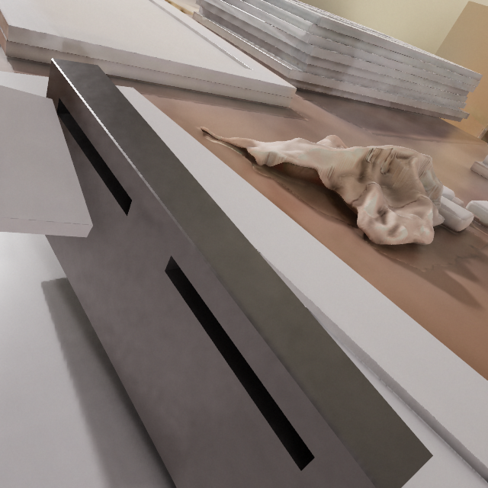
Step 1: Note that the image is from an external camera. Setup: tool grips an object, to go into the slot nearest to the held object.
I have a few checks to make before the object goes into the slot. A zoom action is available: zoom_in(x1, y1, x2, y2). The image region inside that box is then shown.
zoom_in(0, 70, 240, 310)
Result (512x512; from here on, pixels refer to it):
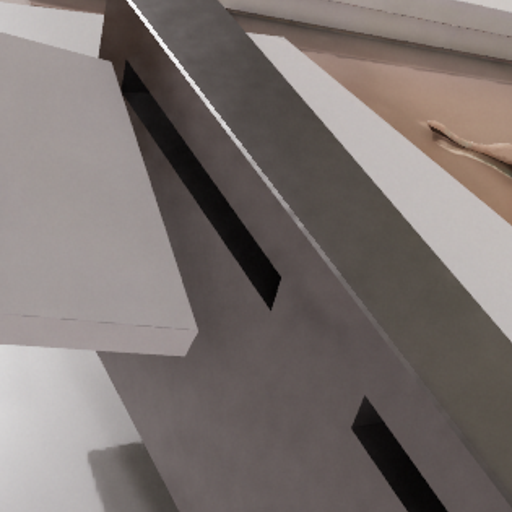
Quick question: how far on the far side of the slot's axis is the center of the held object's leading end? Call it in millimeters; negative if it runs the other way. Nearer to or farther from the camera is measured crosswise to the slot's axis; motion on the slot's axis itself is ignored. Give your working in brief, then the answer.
Leading end at (144, 195), slot at (192, 173)
Gap along the axis ≈ 7.6 mm
Pushed straight in, it lands at (198, 195)
Its miss has a component of 5.1 px towards the camera
Scale that way ≈ 3.06 px/mm
Offset = 5.1 / 3.06 = 1.7 mm
So: -1.7
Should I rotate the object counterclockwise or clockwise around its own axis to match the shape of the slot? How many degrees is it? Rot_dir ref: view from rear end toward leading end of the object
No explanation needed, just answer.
Counterclockwise, 8°
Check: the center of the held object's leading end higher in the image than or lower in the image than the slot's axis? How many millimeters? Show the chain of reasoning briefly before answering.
Leading end at (144, 195), slot at (192, 173)
Gap along the axis ≈ 7.6 mm
Pushed straight in, it lands at (198, 195)
Its miss has a component of 21.1 px down in the image
Scale that way ≈ 7.22 px/mm
Offset = 21.1 / 7.22 = 2.9 mm
So: Lower, 2.9 mm
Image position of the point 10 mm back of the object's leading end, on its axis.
(66, 181)
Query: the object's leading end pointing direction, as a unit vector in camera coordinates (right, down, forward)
[0.73, 0.05, 0.68]
